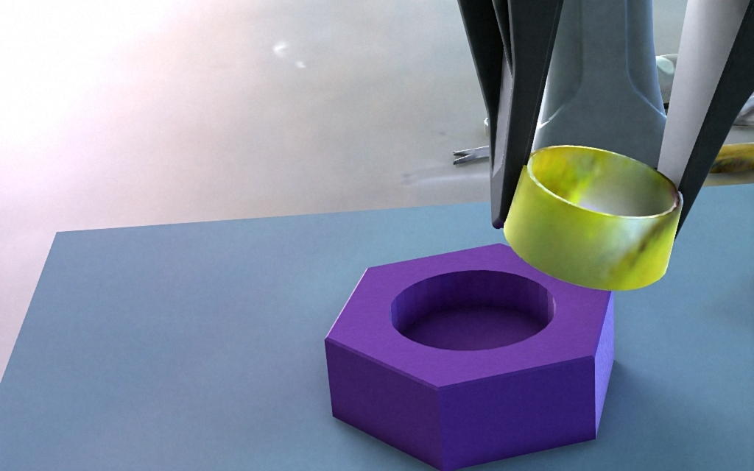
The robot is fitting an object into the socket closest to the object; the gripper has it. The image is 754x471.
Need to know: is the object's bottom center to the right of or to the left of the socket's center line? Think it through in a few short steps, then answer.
Bottom at x=584, y=248, socket at x=472, y=308
Gap along the axis ≈ 15.5 mm
Pushed straight in, it lands at x=584, y=307
Its miss has a component of 112.9 px right
Scale that way ≈ 4.22 px/mm
Offset = 112.9 / 4.22 = 26.8 mm
Answer: right

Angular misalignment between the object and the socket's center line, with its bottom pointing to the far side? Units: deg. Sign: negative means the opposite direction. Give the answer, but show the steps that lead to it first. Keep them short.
Bottom at x=584, y=248
10 mm back along its center line: x=594, y=211
If it were straight, that would be at x=583, y=209
The difference has a component of 0.5 px to the near side
At about 1.84 px/mm, that's 0.5 / 1.84 = 0.3 mm
Its tail end leans asin(0.3 / 10) = 2° that way, so its bottom points to the far side
Answer: 2

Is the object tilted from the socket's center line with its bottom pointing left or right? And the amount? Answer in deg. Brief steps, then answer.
Bottom at x=584, y=248
10 mm back along its center line: x=594, y=211
If it were straight, that would be at x=583, y=209
The difference has a component of 11.1 px right
At about 4.42 px/mm, that's 11.1 / 4.42 = 2.5 mm
Its tail end leans asin(2.5 / 10) = 14° that way, so its bottom points left
Answer: left, 14°

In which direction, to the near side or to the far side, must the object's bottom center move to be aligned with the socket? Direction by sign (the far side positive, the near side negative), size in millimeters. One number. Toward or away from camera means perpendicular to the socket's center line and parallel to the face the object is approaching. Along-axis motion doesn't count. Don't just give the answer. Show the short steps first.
Bottom at x=584, y=248, socket at x=472, y=308
Gap along the axis ≈ 15.5 mm
Pushed straight in, it lands at x=584, y=307
Its miss has a component of 2.4 px to the near side
Scale that way ≈ 2.02 px/mm
Offset = 2.4 / 2.02 = 1.2 mm
Answer: 1.2
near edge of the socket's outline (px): x=470, y=350
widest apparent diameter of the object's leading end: 168 px
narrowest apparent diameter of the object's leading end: 74 px
